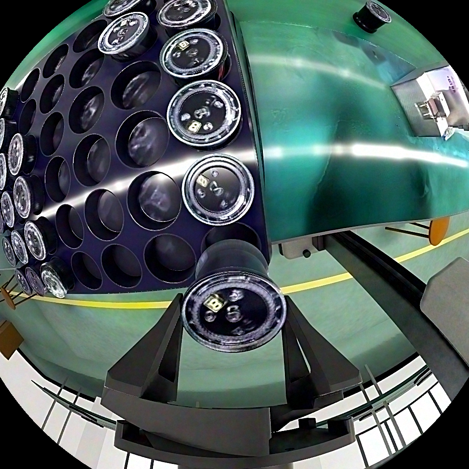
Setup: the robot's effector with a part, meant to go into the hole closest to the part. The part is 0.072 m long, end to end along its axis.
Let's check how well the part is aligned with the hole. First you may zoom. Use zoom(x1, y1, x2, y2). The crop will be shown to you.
zoom(140, 190, 320, 370)
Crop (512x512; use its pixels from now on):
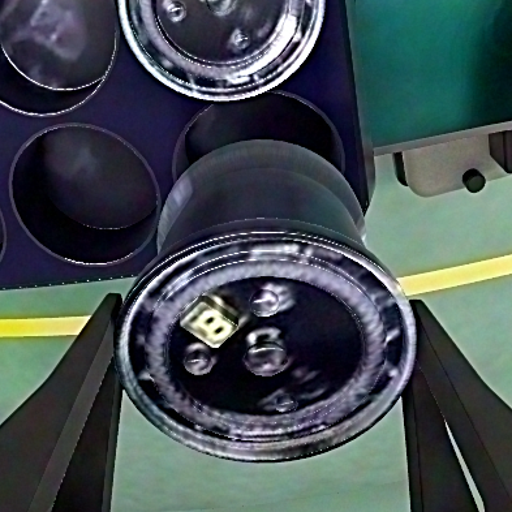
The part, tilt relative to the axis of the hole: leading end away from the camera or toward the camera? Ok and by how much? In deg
6 deg away
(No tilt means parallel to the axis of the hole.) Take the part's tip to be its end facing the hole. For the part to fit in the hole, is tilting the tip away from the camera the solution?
No
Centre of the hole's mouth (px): (258, 170)
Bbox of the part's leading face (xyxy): [162, 138, 361, 317]
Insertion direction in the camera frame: [-0.03, -0.35, 0.94]
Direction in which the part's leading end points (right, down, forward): [-0.03, -0.24, 0.97]
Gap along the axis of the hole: 54.6 mm
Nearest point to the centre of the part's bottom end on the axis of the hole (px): (260, 236)
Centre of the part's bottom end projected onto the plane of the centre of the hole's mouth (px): (259, 169)
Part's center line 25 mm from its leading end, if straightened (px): (263, 277)
